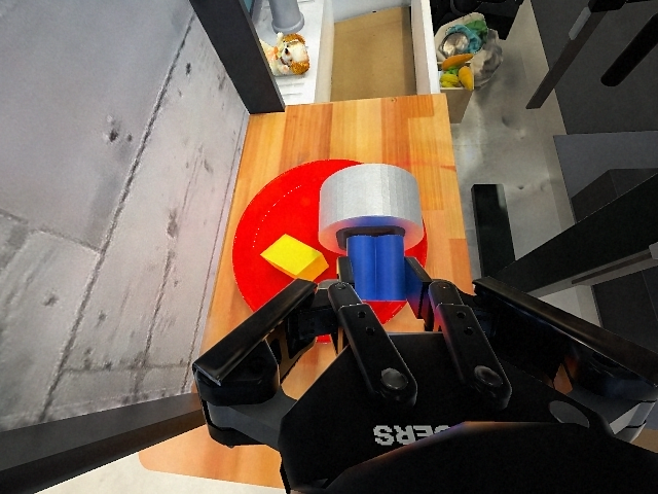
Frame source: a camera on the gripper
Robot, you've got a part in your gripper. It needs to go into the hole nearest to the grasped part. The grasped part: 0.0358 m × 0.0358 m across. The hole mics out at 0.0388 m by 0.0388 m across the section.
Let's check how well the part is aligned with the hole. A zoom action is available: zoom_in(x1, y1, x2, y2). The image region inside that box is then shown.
zoom_in(300, 210, 450, 360)
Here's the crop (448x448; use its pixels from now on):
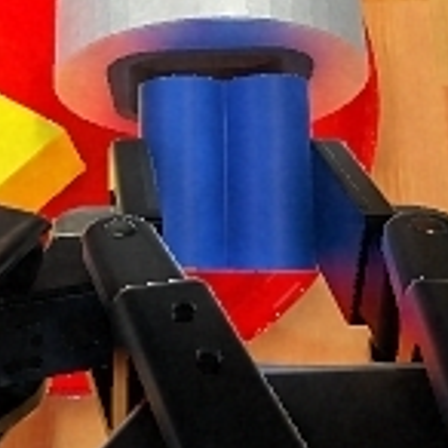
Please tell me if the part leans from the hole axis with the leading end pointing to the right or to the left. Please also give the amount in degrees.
Right, 1 deg
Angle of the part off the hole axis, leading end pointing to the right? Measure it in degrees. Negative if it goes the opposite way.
1
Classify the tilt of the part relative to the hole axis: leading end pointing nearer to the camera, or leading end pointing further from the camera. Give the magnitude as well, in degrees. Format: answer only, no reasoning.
Nearer, 9 deg
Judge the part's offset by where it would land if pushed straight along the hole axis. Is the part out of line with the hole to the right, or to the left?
right
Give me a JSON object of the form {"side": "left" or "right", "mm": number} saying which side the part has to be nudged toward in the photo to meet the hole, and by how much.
{"side": "left", "mm": 2.9}
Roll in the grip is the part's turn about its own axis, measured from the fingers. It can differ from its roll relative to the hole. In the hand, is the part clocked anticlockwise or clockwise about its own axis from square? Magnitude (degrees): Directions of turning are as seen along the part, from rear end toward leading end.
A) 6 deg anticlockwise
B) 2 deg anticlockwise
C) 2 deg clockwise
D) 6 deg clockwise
A
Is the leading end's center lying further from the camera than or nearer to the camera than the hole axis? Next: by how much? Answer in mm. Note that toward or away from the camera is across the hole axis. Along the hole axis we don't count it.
Nearer, 9.1 mm
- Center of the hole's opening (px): (207, 90)
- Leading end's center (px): (220, 94)
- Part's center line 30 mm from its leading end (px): (223, 228)
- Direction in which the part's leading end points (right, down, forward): [0.01, -0.98, 0.20]
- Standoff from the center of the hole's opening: 4.7 mm
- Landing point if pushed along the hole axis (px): (219, 74)
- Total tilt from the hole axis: 9 deg
